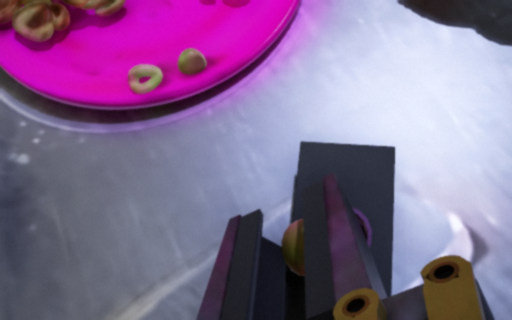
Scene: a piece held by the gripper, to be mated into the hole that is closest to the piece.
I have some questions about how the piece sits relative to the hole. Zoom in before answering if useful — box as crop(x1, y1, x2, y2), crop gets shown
crop(240, 130, 430, 320)
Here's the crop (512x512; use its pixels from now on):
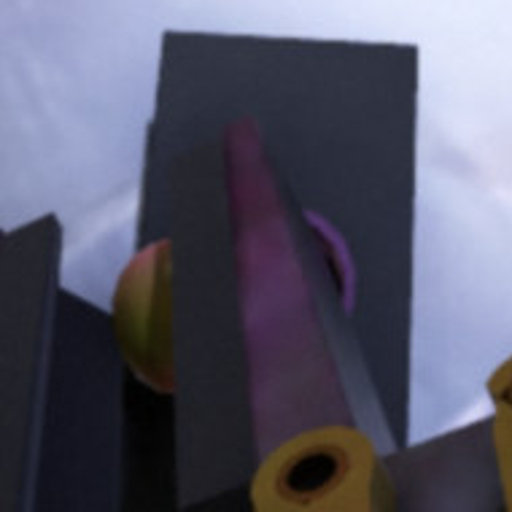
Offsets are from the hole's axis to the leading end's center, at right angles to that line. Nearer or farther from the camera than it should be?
nearer
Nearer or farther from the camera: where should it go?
farther
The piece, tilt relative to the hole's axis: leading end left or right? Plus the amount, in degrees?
4.8 degrees right
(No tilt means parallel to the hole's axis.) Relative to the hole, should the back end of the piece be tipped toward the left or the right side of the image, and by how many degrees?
Toward the right side, 4.8 degrees
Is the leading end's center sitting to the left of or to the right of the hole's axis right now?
Left
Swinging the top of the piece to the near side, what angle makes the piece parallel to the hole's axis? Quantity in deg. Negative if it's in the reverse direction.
-2.0
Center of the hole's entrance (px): (276, 294)
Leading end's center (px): (180, 317)
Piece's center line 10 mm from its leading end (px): (170, 298)
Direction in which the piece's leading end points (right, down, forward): [0.21, 0.39, 0.90]
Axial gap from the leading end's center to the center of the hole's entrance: 3 mm
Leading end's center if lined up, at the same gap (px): (276, 287)
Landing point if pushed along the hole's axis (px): (181, 324)
